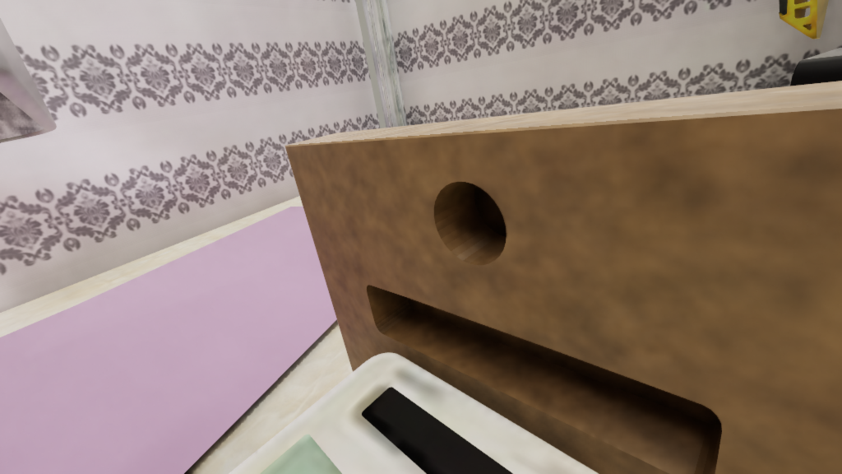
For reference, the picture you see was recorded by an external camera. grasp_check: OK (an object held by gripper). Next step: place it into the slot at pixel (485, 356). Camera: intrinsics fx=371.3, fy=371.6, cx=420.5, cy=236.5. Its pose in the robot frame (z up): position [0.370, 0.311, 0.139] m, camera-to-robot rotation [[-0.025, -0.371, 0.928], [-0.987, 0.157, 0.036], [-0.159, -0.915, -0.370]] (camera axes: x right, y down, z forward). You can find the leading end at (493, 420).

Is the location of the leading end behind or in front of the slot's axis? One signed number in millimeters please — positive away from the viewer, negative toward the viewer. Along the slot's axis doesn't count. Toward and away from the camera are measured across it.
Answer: 10.3
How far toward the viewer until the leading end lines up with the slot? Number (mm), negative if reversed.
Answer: 10.3
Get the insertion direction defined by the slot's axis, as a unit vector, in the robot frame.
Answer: [0.71, -0.71, 0.00]
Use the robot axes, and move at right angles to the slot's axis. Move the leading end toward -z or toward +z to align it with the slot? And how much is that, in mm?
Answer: +z, 14.2 mm
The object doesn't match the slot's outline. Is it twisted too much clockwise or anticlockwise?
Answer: anticlockwise
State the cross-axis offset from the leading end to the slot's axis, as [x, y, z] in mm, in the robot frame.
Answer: [2.4, 2.4, 14.2]
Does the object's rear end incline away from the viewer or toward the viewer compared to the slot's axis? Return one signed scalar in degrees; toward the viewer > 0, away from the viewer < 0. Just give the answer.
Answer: -7
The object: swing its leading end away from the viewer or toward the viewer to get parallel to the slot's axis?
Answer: Away
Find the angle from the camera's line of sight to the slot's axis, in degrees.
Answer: 54 deg
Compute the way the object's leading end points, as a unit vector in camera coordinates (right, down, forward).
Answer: [0.70, -0.46, 0.55]
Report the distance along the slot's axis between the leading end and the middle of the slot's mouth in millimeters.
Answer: 4.0 mm
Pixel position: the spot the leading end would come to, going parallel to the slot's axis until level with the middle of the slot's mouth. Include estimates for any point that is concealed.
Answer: (502, 409)
